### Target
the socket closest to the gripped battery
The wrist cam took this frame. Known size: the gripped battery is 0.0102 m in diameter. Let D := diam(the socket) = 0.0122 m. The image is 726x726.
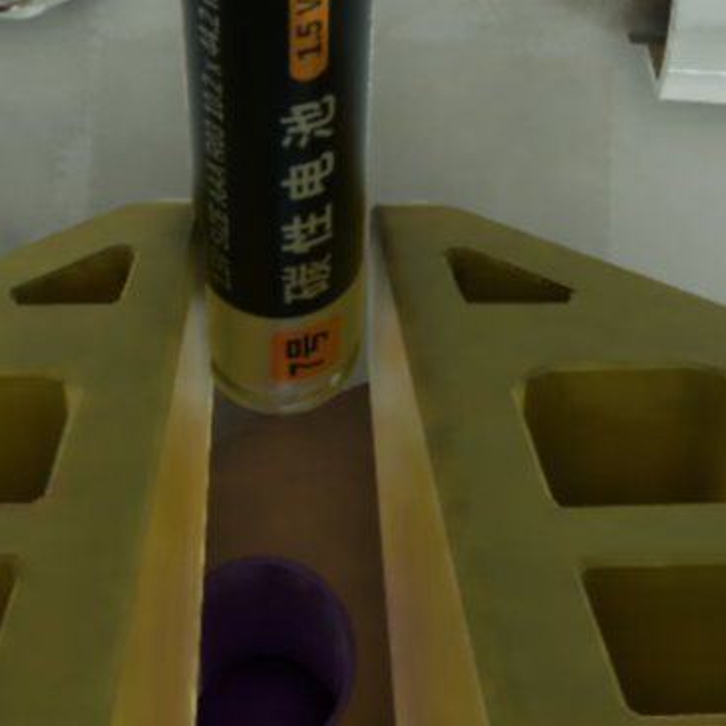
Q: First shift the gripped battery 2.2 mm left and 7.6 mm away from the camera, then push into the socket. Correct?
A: Not yet. That move goes the wrong way. Shift the gripped battery 2.2 mm left and 7.6 mm toward the camera. Then push it straight in.
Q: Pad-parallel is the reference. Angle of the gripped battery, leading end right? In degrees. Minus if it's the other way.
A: 0
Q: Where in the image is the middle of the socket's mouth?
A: [260, 655]
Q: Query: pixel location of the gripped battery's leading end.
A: [281, 353]
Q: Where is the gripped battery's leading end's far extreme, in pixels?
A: [278, 285]
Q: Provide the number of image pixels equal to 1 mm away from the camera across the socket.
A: 15.8
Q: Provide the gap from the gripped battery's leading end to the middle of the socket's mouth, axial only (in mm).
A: 24.6 mm
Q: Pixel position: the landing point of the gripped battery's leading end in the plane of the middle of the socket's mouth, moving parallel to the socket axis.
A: [286, 541]
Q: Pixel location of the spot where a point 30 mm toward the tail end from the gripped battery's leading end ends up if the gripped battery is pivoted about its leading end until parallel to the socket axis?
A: [272, 30]
